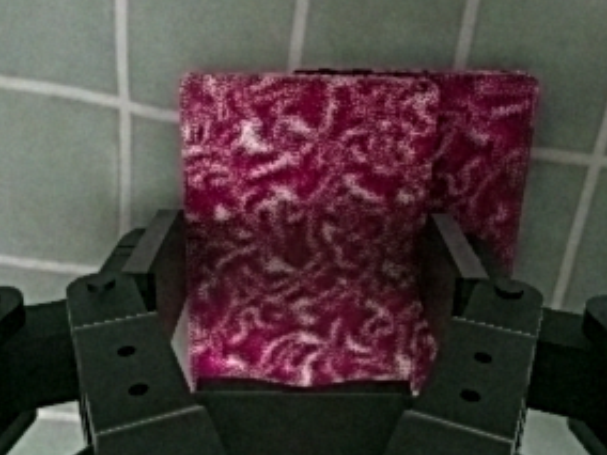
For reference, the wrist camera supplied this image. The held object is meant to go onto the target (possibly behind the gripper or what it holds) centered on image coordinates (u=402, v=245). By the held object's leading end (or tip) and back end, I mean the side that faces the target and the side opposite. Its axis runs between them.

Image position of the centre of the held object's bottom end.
(303, 250)
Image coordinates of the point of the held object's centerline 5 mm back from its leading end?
(303, 259)
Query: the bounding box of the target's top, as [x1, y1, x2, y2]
[285, 69, 530, 393]
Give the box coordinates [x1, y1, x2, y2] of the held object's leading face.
[180, 72, 427, 402]
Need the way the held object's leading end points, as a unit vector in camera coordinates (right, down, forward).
[0.00, -0.29, 0.96]
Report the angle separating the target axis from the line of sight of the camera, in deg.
26.4 degrees
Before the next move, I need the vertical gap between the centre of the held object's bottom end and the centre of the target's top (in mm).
3.6 mm
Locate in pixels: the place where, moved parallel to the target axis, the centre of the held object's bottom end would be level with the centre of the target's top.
(303, 244)
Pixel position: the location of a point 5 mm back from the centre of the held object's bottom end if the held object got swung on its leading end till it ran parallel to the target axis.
(303, 259)
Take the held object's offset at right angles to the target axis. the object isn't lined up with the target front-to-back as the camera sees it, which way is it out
forward, toward the camera
